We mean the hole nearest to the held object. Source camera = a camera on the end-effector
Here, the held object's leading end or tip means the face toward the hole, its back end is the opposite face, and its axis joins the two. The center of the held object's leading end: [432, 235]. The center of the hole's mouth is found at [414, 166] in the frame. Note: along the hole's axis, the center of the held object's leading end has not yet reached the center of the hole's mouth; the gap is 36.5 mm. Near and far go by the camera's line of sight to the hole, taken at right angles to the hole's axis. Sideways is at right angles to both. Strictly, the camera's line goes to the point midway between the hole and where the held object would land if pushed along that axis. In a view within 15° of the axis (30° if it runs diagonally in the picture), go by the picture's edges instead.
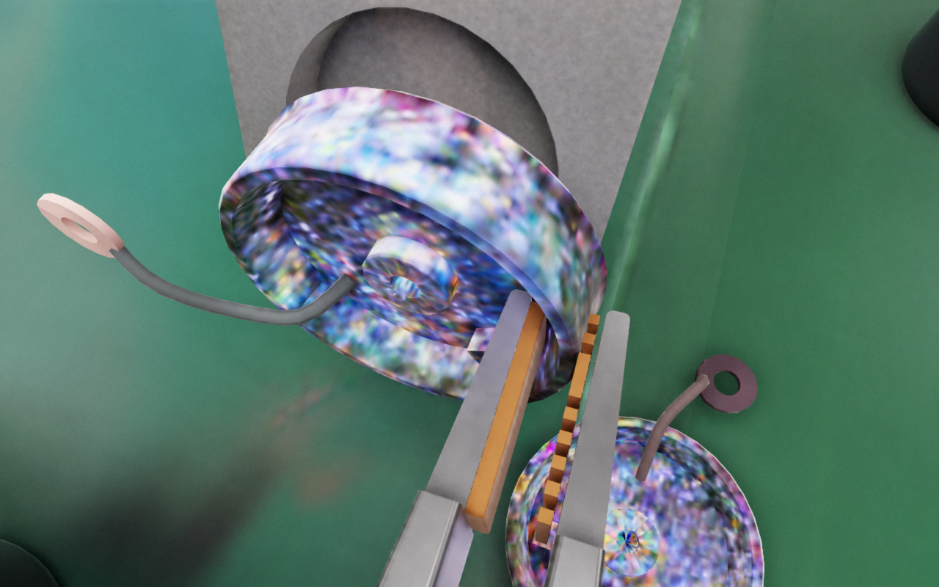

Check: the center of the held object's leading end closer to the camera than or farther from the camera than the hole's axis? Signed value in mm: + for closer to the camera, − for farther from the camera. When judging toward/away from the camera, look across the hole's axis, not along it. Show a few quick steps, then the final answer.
Leading end at [432, 235], hole at [414, 166]
Gap along the axis ≈ 36.5 mm
Pushed straight in, it lands at [486, 157]
Its miss has a component of 52.2 px closer to the camera
Scale that way ≈ 3.13 px/mm
Offset = 52.2 / 3.13 = 16.7 mm
=> +16.7
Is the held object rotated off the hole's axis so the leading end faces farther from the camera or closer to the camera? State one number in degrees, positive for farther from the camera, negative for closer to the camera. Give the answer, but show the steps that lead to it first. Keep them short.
If it were straight, the held object would be seen about 42° from end-on
It's seen about 56° from end-on
Its back end leans 56 - 42 = 14° farther from the camera, so its leading end points closer to the camera
=> -14
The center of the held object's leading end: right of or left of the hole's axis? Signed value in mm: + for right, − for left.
+13.4
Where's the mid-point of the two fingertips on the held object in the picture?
[565, 327]
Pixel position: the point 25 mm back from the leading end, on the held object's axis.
[379, 332]
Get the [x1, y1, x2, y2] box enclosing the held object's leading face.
[276, 83, 603, 334]
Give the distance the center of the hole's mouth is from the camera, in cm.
15.7 cm
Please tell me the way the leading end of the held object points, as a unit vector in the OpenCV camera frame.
[0.36, -0.78, 0.50]
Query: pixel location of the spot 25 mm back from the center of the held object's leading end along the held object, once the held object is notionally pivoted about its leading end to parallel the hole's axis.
[379, 312]
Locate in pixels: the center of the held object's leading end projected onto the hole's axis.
[350, 240]
